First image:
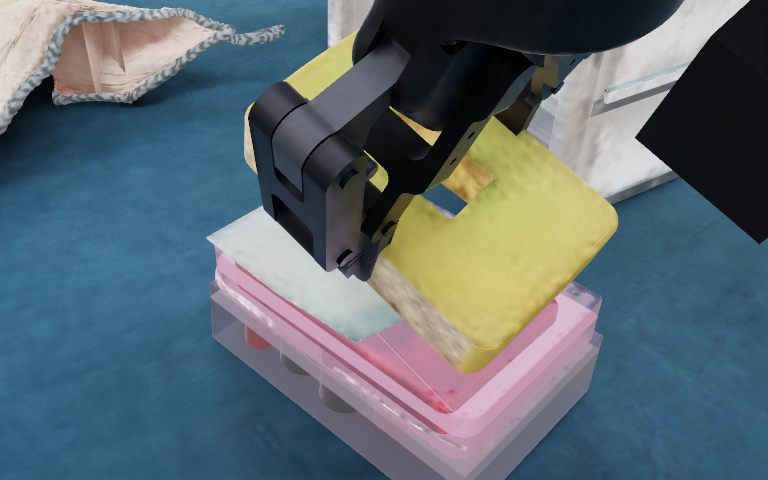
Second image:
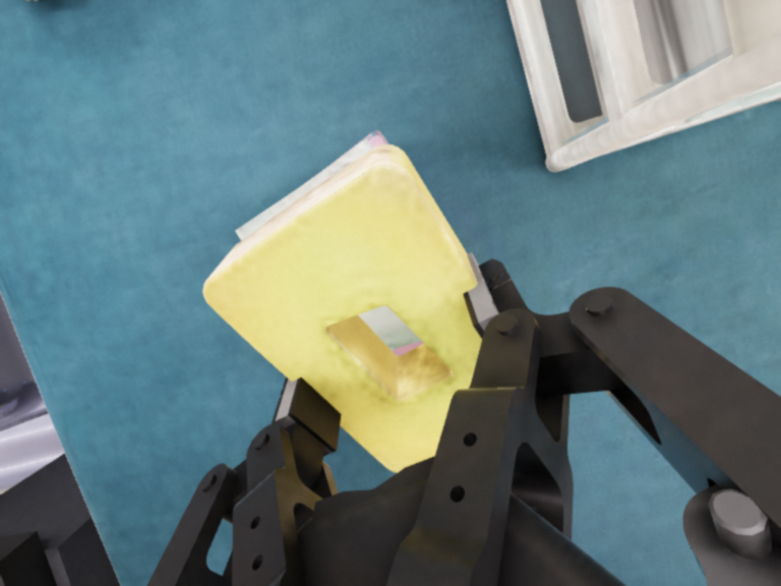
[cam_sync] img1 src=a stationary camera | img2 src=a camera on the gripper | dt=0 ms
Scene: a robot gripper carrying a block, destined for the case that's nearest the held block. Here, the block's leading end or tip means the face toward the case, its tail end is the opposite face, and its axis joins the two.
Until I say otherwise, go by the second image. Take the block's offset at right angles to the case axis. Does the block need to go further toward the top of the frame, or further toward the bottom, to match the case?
Further toward the top
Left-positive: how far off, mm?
-6 mm
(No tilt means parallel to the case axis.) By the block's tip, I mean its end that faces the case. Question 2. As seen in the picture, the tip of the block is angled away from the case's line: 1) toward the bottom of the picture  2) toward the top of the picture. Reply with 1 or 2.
2
